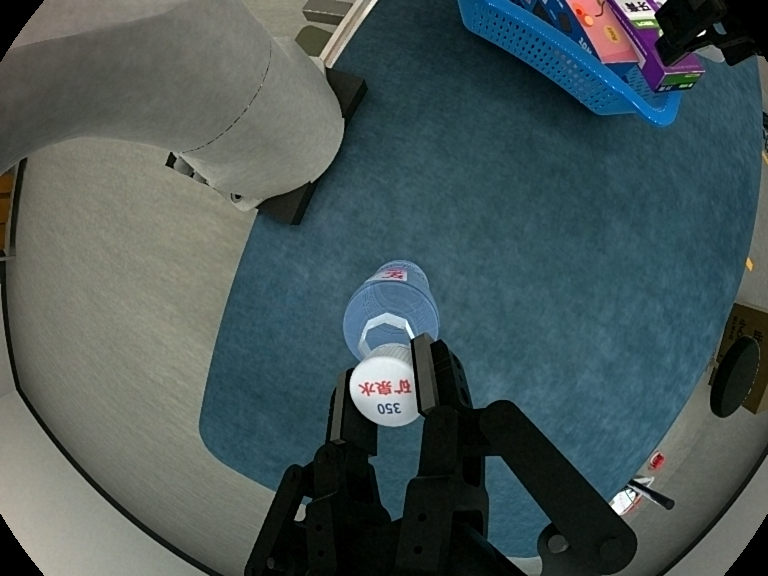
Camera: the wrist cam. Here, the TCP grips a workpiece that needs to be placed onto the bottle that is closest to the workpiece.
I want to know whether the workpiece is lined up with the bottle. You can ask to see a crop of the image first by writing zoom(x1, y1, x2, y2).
zoom(330, 300, 460, 430)
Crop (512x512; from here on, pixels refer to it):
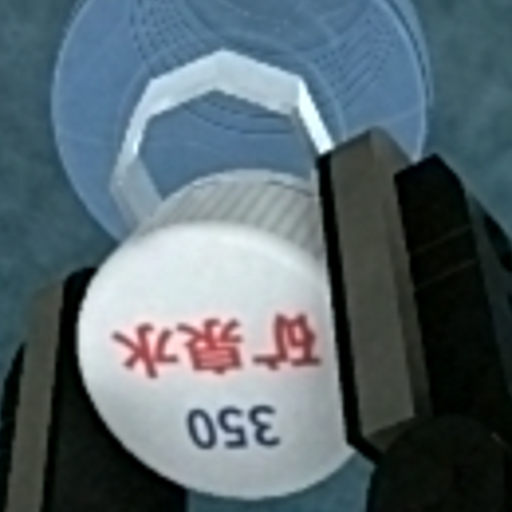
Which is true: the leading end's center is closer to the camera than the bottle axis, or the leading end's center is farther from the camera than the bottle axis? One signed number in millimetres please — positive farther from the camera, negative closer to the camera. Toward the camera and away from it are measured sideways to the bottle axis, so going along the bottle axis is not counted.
8.3
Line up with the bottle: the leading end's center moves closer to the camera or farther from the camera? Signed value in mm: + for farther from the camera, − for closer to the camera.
-8.3
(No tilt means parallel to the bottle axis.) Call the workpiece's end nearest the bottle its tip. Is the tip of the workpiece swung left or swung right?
It's swung right.
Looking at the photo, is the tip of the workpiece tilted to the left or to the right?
To the right.
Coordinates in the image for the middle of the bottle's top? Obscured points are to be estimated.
(219, 185)
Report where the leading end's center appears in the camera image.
(264, 305)
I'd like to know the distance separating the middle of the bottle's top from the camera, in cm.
14.8 cm
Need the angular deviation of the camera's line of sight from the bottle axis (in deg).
21°
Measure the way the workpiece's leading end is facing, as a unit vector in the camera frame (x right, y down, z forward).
[0.31, -0.15, 0.94]
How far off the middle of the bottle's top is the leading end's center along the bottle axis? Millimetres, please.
13.5 mm
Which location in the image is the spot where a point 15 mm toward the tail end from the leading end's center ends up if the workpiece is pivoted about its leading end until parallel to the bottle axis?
(256, 369)
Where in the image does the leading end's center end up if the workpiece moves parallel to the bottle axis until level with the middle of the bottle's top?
(270, 256)
